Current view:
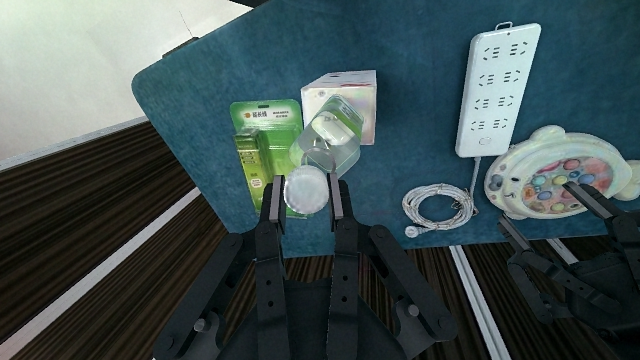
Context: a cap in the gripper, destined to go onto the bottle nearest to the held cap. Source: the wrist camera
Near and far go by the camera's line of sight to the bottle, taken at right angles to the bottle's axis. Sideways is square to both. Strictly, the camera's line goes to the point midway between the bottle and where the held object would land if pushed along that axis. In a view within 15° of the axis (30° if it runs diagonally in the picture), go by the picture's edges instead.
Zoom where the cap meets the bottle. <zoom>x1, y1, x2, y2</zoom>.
<zoom>270, 130, 370, 230</zoom>
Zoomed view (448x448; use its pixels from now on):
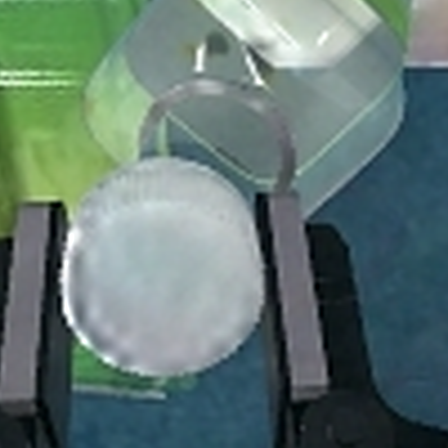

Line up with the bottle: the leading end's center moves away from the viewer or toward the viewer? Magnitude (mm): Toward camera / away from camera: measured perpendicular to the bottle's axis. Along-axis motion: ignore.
Toward, 1.2 mm

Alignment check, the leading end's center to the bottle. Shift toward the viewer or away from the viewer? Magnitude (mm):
Toward, 1.2 mm

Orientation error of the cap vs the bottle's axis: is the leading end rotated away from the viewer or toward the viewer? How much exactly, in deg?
Away, 11°

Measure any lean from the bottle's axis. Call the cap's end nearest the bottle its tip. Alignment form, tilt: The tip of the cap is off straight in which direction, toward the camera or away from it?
The tip is off straight by 11° away from the camera.

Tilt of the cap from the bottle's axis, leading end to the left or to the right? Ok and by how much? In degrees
Left, 11°

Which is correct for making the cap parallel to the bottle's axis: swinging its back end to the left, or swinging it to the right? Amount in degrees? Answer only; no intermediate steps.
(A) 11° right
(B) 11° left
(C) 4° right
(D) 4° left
B

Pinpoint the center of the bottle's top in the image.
[215, 156]

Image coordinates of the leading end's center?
[163, 243]

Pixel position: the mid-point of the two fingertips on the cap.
[163, 259]

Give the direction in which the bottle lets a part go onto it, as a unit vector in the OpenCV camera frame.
[0.20, -0.52, 0.83]

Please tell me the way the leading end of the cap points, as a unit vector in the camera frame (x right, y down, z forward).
[-0.05, -0.44, 0.90]

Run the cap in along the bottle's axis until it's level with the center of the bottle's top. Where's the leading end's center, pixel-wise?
[204, 156]

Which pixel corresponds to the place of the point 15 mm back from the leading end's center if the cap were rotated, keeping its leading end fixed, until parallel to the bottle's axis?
[139, 295]

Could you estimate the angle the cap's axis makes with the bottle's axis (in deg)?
16°
